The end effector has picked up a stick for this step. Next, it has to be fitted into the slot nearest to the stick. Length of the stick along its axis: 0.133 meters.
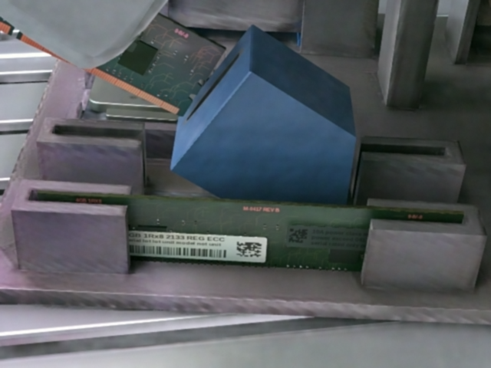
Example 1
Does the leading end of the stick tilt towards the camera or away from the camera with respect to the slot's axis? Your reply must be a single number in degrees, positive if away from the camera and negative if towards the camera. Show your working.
Leading end at (203, 83)
20 mm back along its center line: (149, 56)
If it were straight, that would be at (152, 52)
The difference has a component of 0.4 px away from the camera
At about 0.53 px/mm, that's 0.4 / 0.53 = 0.8 mm
Its back end leans asin(0.8 / 20) = 2° that way, so its leading end points towards the camera
=> -2

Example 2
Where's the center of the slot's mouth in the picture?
(212, 88)

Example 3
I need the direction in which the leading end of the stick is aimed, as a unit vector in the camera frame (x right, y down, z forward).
[0.87, 0.41, 0.29]

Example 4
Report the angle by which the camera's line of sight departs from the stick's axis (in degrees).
79°

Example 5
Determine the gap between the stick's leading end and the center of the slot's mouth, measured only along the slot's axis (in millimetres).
3.3 mm

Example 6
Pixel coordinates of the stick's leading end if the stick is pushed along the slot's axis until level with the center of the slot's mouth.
(212, 88)

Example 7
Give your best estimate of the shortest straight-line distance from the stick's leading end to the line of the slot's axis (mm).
0.1 mm
